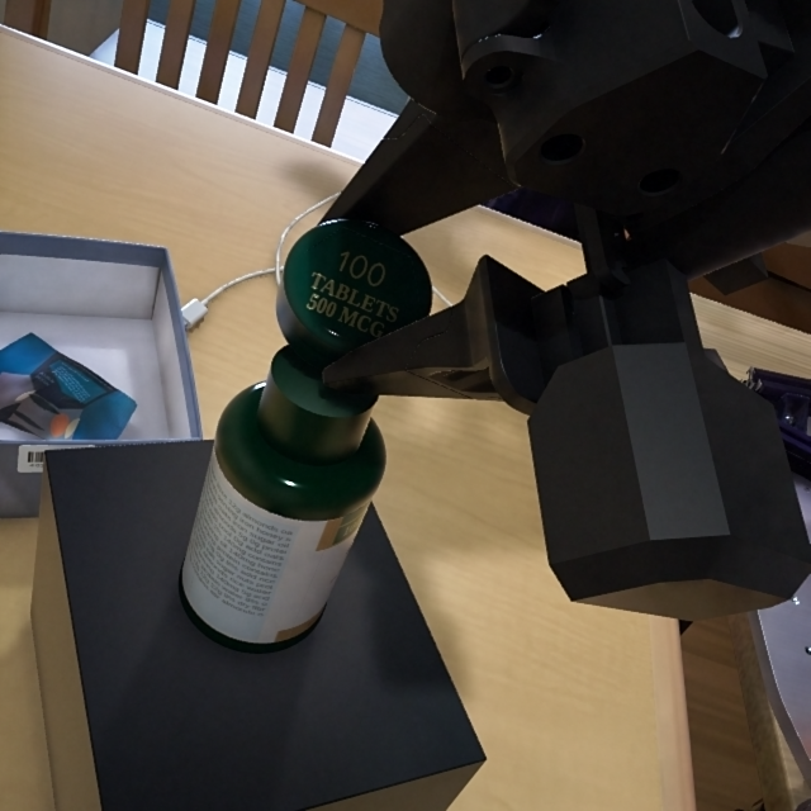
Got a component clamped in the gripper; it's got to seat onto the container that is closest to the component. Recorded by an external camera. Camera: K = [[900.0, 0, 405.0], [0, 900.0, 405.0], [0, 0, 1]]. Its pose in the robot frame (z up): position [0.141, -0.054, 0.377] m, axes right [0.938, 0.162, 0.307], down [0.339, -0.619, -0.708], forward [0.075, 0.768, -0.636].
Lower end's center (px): x=346, y=313
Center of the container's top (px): x=326, y=377
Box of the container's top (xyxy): [270, 340, 380, 417]
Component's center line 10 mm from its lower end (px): x=354, y=295
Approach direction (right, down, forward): [-0.31, 0.71, 0.64]
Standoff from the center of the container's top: 14 mm
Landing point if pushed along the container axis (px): x=333, y=351
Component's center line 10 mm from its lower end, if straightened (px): x=356, y=284
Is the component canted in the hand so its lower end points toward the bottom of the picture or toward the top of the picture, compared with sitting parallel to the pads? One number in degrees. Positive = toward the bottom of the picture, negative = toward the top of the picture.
0
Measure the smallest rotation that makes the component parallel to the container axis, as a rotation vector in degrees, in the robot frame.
[-23, -3, 0]
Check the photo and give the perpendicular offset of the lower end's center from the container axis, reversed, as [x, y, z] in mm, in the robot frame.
[0.7, -12.0, 0.0]
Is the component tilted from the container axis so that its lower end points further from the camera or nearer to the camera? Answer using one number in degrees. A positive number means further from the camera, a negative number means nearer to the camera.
23
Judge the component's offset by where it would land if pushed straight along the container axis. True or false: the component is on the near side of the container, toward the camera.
False
